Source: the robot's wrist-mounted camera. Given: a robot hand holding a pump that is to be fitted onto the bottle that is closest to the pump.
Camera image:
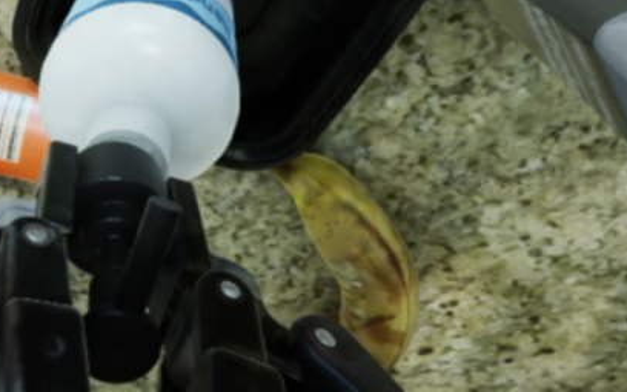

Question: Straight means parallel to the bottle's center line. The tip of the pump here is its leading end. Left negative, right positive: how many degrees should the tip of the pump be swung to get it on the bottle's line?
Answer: 7°

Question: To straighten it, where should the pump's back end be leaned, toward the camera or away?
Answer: It should be leaned away from the camera.

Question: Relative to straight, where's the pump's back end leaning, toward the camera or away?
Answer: It's leaning toward the camera.

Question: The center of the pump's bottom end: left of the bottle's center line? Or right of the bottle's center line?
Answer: Left

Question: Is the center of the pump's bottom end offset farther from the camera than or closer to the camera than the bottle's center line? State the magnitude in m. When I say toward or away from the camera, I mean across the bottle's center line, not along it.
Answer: 0.001 m farther
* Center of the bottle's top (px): (124, 166)
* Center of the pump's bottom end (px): (113, 187)
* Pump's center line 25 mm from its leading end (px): (114, 247)
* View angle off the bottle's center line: 37°
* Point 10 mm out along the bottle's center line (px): (119, 189)

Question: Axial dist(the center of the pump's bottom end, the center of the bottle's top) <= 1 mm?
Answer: No
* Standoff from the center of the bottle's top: 0.009 m
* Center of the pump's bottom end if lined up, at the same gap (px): (119, 187)
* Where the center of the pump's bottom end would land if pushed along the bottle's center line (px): (117, 167)
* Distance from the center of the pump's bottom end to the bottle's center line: 0.002 m
